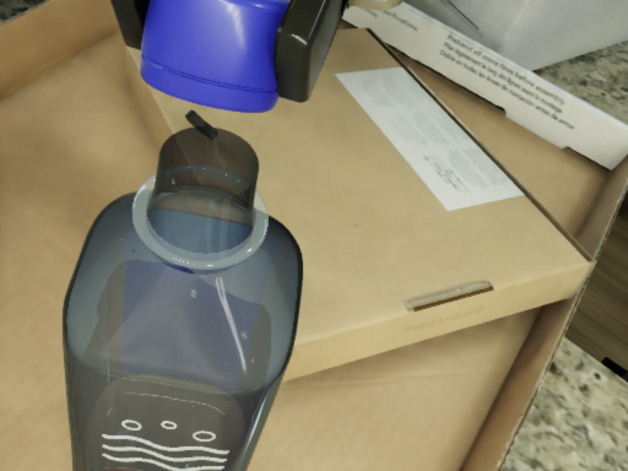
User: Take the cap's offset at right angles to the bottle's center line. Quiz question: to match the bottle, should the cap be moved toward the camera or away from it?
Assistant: Toward it
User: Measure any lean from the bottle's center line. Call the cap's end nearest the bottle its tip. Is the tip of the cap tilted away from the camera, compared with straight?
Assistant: No
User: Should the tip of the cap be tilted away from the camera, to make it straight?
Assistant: Yes
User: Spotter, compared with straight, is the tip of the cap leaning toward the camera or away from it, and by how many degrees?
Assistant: Toward the camera, 28°
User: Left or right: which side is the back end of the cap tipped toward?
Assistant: Right
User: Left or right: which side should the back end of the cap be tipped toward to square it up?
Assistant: Left
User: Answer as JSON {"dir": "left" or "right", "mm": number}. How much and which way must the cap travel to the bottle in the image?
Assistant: {"dir": "right", "mm": 2}
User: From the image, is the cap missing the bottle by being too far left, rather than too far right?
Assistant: Yes
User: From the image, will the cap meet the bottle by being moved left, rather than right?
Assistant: No
